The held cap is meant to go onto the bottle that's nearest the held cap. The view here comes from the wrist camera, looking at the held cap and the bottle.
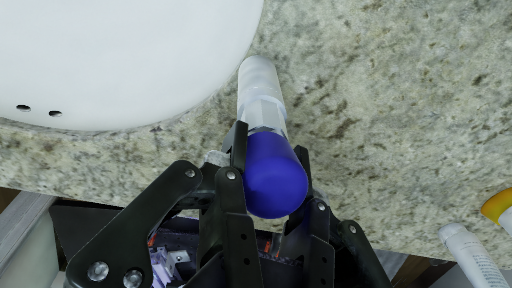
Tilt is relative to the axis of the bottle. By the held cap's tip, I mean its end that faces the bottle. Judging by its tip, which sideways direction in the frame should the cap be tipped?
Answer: Right

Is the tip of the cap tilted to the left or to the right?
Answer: The tip is tilted to the left.

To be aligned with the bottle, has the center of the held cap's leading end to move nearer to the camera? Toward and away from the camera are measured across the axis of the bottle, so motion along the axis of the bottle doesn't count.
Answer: yes

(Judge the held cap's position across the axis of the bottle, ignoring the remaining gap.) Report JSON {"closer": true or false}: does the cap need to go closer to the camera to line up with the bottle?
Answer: {"closer": true}

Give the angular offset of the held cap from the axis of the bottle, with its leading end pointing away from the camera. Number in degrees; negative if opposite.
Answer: 10

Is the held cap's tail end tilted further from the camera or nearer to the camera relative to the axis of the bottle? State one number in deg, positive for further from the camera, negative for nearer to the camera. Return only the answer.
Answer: -10
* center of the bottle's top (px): (264, 144)
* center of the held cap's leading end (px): (263, 159)
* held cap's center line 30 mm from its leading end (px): (273, 188)
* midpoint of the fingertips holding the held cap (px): (266, 143)
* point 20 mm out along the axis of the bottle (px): (266, 165)
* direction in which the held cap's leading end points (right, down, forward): [-0.15, -0.42, 0.89]
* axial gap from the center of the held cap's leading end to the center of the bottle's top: 12.6 mm
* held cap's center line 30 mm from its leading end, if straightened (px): (266, 197)
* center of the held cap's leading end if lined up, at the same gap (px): (265, 157)
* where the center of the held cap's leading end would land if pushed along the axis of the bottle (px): (262, 147)
